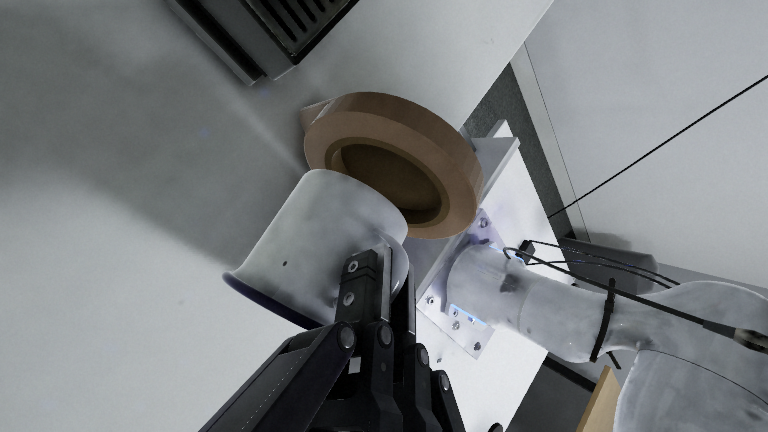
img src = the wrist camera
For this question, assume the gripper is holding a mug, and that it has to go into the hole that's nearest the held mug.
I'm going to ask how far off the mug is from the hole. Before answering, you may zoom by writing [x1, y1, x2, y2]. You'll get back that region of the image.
[240, 110, 550, 420]
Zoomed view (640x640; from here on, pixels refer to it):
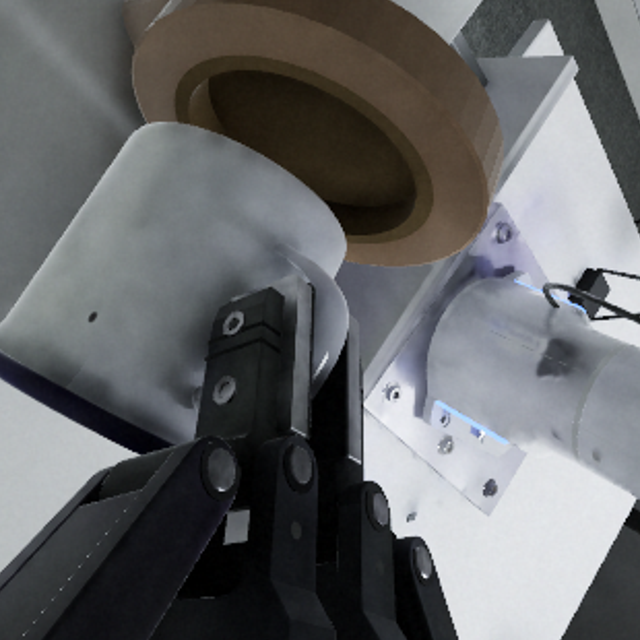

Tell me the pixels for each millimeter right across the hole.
3.0

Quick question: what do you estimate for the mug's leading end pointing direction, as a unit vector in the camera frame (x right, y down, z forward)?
[0.44, -0.83, 0.33]

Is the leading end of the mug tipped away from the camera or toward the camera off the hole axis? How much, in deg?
Toward, 7 degrees

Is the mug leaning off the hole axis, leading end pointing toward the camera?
Yes

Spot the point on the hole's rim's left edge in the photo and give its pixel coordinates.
[189, 102]

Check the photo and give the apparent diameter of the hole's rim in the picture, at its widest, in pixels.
249 px

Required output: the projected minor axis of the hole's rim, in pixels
129 px

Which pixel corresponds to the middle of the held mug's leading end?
[243, 191]

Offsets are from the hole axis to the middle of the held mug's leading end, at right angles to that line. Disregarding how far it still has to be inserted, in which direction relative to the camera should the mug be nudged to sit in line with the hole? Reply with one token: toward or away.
toward

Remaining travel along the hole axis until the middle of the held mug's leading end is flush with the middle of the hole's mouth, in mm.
15 mm

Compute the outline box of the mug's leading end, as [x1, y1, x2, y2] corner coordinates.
[143, 118, 345, 250]

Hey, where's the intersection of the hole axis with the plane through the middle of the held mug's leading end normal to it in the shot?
[279, 198]

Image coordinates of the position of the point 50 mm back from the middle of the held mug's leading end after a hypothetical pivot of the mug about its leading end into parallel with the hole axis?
[169, 320]

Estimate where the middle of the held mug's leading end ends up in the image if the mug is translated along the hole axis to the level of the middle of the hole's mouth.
[262, 158]

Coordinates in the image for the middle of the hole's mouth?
[297, 163]

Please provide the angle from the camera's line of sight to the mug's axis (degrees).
71 degrees

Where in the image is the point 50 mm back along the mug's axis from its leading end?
[167, 322]
